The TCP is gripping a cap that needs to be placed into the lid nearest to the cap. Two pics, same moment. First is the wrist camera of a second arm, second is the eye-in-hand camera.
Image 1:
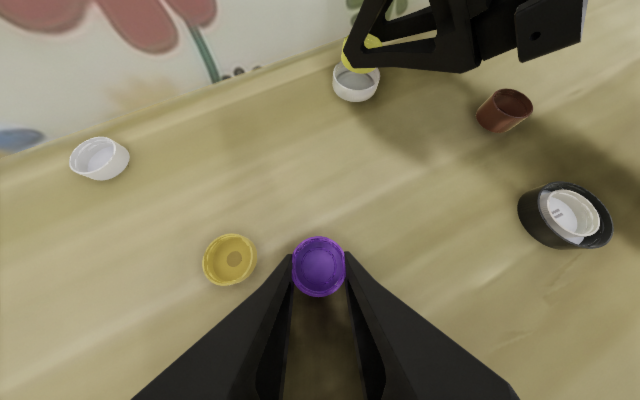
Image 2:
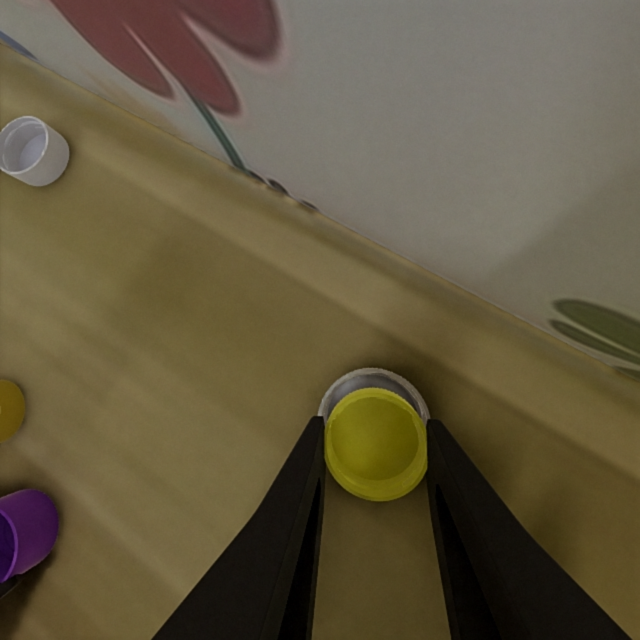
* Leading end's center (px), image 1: [359, 60]
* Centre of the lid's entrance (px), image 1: [356, 73]
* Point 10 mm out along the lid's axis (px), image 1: [359, 61]
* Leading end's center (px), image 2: [373, 434]
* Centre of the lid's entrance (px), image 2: [372, 425]
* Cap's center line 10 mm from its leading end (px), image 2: [375, 445]
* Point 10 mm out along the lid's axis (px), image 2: [373, 432]
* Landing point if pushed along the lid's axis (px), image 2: [372, 426]
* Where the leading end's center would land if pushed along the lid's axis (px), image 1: [356, 73]
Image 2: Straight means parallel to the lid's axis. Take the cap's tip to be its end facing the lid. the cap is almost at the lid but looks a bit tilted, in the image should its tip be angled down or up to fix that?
its tip should be angled down.
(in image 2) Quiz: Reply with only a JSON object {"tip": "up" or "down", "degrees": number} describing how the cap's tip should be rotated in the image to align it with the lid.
{"tip": "down", "degrees": 4}
